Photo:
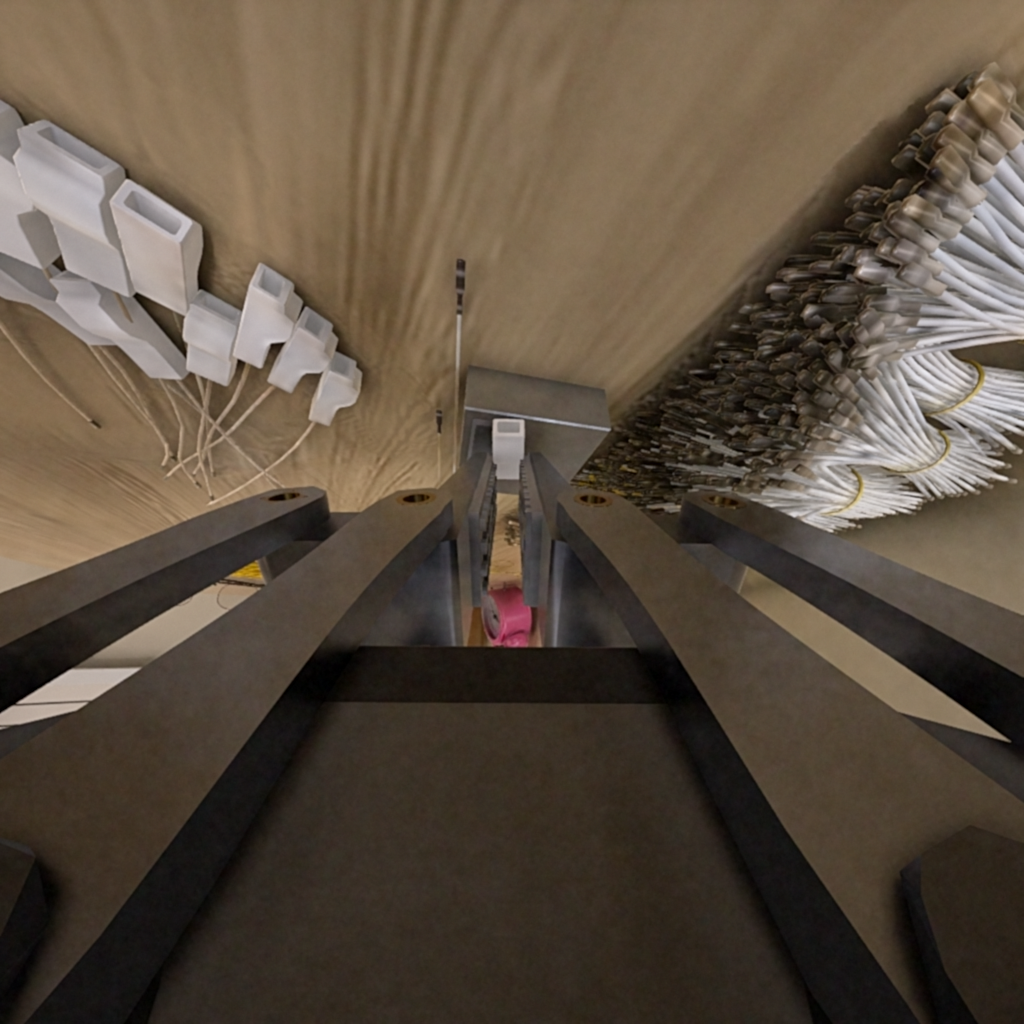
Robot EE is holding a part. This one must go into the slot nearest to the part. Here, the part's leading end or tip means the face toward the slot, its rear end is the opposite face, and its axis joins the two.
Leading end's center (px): (508,444)
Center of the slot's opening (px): (489,452)
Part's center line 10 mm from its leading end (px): (508,468)
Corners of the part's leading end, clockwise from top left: (493,418), (524,418), (520,465), (495,464)
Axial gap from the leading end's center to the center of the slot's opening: 0.34 cm
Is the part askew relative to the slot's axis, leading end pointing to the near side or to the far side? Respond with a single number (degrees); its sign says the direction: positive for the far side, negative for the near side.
0
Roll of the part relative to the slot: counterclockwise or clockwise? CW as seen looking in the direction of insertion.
Counterclockwise
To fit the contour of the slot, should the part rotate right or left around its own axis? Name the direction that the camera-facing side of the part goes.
Right
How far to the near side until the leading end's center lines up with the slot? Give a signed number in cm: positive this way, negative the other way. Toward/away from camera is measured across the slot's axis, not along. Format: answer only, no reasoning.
-1.05
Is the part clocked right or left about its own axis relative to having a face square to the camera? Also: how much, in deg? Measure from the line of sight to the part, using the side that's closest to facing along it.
0°
